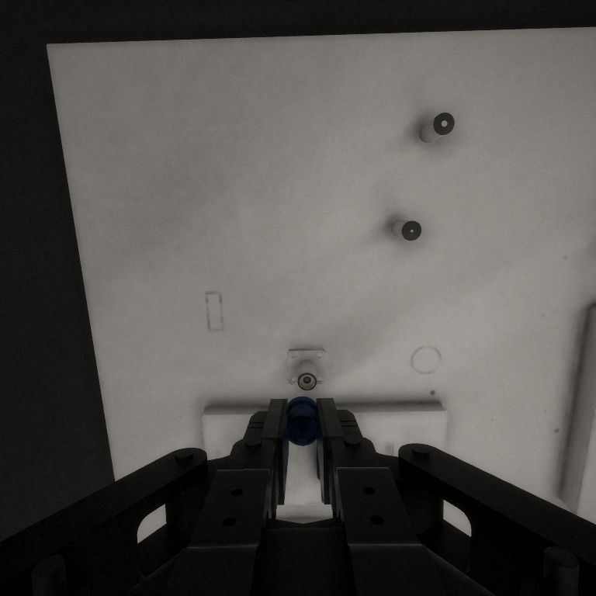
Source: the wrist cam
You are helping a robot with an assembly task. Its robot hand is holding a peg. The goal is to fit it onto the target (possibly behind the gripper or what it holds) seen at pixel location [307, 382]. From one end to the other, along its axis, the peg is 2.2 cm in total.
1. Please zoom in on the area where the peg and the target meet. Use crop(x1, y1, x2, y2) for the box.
crop(250, 350, 350, 450)
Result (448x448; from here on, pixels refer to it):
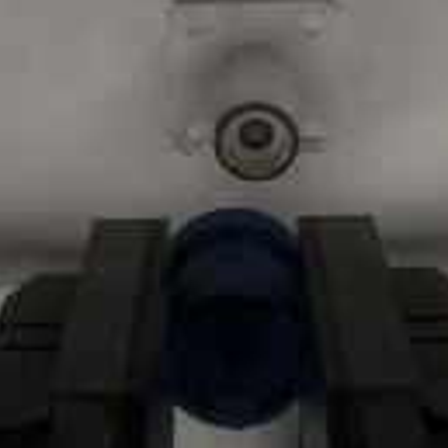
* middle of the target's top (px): (256, 144)
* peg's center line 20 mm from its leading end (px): (236, 397)
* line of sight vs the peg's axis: 29°
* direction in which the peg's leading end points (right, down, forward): [0.00, -0.22, 0.98]
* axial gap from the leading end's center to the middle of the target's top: 7.2 mm
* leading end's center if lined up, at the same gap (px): (257, 178)
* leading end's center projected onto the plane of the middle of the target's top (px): (233, 235)
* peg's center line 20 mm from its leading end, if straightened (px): (234, 399)

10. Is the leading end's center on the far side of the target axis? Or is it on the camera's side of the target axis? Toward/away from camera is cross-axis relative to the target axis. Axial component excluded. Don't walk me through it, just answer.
far side

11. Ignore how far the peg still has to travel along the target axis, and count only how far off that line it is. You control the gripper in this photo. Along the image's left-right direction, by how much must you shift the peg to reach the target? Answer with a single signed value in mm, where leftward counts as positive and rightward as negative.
-2.4 mm

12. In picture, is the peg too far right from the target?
No

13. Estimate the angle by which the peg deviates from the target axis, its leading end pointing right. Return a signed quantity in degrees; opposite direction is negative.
-1
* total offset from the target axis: 10.1 mm
